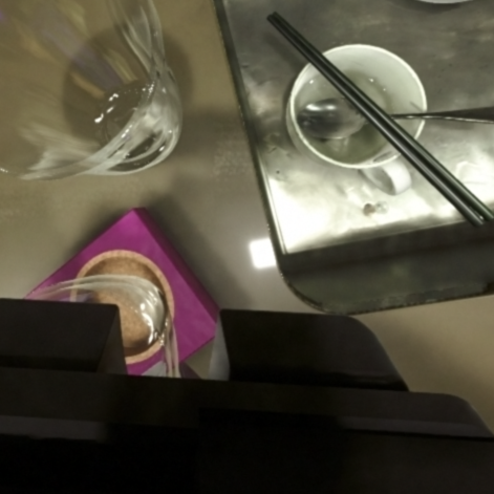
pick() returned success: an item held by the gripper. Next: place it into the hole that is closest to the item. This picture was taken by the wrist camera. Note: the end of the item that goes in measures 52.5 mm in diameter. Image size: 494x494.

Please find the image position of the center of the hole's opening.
[120, 305]

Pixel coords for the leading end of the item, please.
[130, 315]

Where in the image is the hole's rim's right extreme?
[167, 309]

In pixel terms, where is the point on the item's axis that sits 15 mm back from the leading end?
[122, 325]

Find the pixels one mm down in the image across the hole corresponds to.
1.8

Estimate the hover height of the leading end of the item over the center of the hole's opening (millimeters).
1.1 mm

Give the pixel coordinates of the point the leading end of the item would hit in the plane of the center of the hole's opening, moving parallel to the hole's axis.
[131, 314]

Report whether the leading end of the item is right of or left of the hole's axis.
Right

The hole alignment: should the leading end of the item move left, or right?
Left

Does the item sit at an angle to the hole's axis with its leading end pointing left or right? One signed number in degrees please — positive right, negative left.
-3

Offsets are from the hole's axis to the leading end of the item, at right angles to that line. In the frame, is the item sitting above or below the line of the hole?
Below

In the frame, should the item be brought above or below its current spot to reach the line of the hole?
Above

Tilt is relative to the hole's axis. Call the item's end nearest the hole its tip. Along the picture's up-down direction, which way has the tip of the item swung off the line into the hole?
Upward

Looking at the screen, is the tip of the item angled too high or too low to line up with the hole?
Too high
